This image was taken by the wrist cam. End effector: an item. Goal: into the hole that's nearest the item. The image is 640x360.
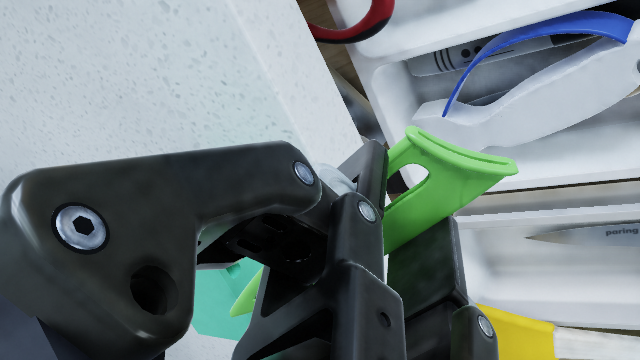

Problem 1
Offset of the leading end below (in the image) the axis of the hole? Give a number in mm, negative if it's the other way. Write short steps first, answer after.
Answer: Leading end at (232, 312), hole at (228, 260)
Gap along the axis ≈ 10.6 mm
Pushed straight in, it lands at (210, 309)
Its miss has a component of 50.9 px down in the image
Scale that way ≈ 2.77 px/mm
Offset = 50.9 / 2.77 = 18.4 mm
So: 18.4
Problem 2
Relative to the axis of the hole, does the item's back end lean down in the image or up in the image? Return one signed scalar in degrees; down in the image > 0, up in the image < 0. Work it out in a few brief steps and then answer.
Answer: Leading end at (232, 312)
50 mm back along its center line: (340, 243)
If it were straight, that would be at (355, 329)
The difference has a component of 84.2 px up in the image
At about 3.35 px/mm, that's 84.2 / 3.35 = 25.1 mm
Its back end leans asin(25.1 / 50) = 30° that way, so its leading end points down in the image
So: -30
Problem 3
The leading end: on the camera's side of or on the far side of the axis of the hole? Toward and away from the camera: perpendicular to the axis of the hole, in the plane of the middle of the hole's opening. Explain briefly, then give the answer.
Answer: Leading end at (232, 312), hole at (228, 260)
Gap along the axis ≈ 10.6 mm
Pushed straight in, it lands at (210, 309)
Its miss has a component of 11.3 px towards the camera
Scale that way ≈ 1.93 px/mm
Offset = 11.3 / 1.93 = 5.9 mm
So: camera's side
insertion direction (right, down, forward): [-0.83, 0.05, 0.56]
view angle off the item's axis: 51 degrees
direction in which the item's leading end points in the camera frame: [-0.74, 0.53, 0.40]
